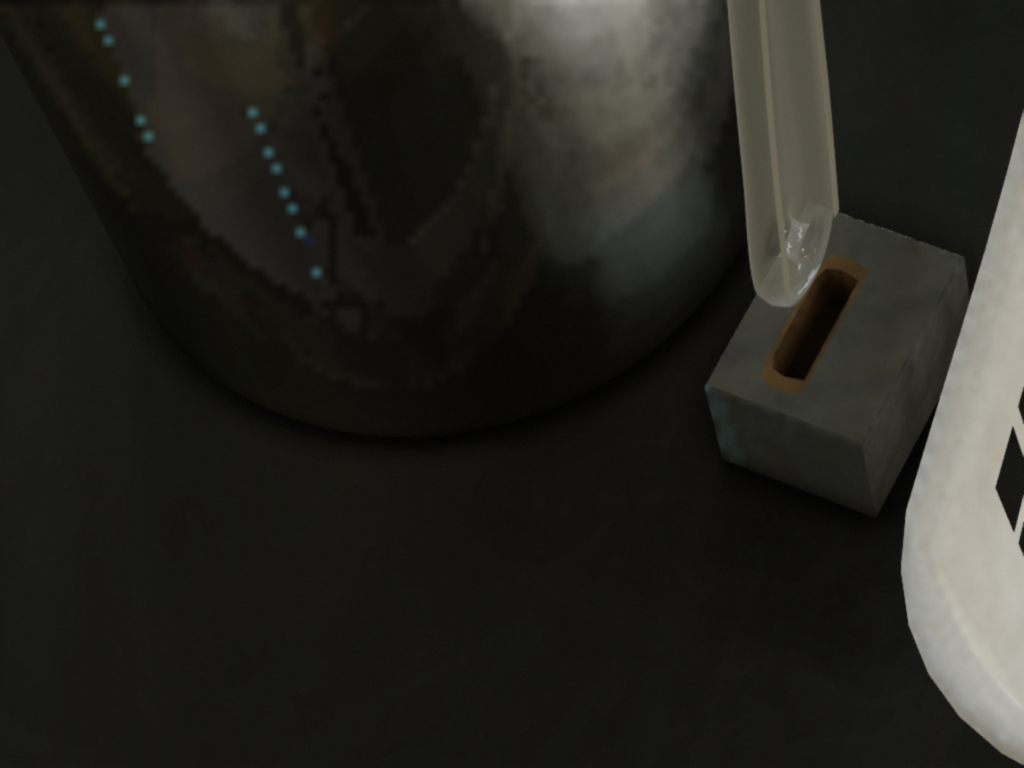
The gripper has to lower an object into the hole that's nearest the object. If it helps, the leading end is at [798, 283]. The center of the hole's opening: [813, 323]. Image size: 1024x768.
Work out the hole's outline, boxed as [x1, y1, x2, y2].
[772, 268, 855, 379]

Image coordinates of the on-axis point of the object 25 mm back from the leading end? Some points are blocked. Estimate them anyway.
[790, 193]

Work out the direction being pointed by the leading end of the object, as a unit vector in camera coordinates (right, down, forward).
[0.11, 0.56, 0.82]

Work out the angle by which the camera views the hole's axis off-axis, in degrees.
31

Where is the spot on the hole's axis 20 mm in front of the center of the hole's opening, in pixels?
[801, 264]

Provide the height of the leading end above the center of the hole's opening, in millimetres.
35.5

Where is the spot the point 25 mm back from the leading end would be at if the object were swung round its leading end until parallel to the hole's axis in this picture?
[782, 203]

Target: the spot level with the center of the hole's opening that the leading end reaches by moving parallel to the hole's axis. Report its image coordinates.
[819, 388]

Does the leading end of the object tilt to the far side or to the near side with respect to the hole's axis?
Near side

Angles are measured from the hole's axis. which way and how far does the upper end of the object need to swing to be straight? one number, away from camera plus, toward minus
-4°

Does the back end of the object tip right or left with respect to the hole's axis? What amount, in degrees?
4 deg right

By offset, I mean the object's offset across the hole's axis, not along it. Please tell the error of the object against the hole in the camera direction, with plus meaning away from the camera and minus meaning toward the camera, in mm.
-13.3 mm

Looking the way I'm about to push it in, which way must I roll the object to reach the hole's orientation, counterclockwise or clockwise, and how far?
Clockwise, 2°.

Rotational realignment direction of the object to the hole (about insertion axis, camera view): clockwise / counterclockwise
clockwise
